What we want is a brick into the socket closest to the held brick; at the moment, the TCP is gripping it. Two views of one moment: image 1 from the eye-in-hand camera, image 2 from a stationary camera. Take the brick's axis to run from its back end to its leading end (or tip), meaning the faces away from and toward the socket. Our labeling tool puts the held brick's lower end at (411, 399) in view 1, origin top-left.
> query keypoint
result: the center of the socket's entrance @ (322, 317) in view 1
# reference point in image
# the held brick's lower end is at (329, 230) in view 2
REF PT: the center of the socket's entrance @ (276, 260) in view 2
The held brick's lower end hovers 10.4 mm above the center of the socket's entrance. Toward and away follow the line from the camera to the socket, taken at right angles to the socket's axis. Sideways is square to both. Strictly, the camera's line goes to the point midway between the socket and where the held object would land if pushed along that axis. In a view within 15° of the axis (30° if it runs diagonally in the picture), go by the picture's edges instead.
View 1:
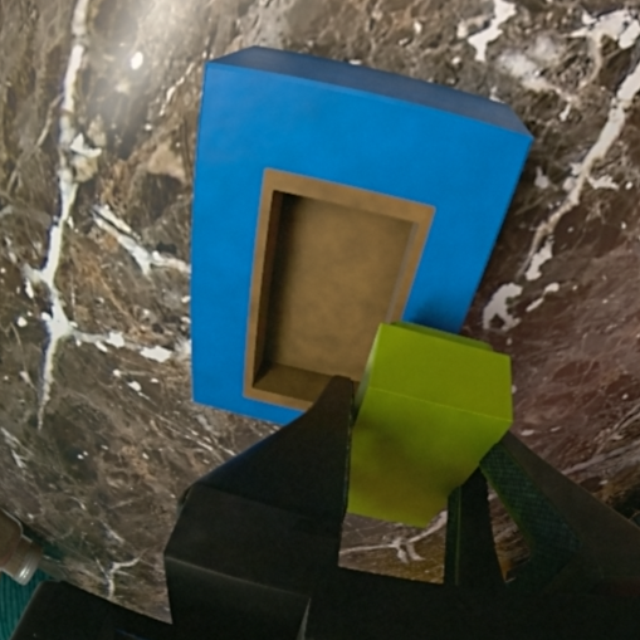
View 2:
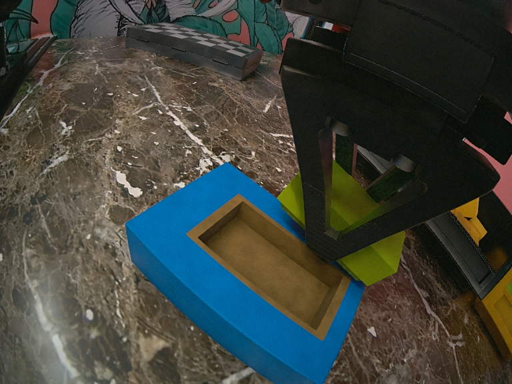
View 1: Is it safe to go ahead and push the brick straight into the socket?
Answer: No. Tilt the brick's back end 3.0° right and 8.5° towards the camera, pivoting on its leading end. Shift the brick 27.5 mm left and 16.3 mm towards the camera. Then slide it straight in.
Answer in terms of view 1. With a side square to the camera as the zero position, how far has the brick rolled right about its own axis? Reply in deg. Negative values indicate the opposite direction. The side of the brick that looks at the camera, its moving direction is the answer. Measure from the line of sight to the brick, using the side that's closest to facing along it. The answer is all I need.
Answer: 11.6
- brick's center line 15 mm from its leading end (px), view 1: (406, 445)
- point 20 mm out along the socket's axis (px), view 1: (309, 365)
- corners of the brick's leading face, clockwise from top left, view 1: (391, 316), (496, 344), (426, 458), (347, 439)
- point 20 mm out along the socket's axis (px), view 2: (293, 237)
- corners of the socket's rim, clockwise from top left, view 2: (197, 237), (242, 200), (343, 276), (316, 330)
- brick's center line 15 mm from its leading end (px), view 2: (348, 216)
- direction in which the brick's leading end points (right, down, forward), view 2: [-0.41, 0.57, 0.71]
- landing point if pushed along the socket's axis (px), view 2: (320, 241)
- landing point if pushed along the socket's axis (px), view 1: (412, 374)
